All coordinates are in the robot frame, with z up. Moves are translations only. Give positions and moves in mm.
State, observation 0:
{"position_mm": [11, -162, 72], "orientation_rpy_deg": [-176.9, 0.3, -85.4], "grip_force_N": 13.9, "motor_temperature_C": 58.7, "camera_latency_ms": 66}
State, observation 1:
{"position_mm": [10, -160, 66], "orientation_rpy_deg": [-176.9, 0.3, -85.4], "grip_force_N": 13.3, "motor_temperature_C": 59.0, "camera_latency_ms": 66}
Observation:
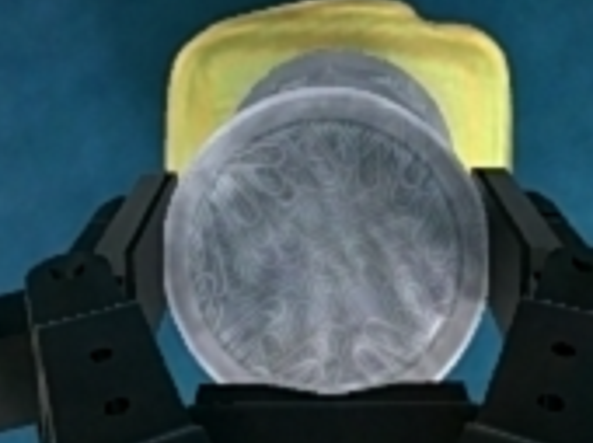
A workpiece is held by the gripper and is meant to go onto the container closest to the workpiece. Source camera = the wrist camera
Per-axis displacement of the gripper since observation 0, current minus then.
[-1, 2, -6]
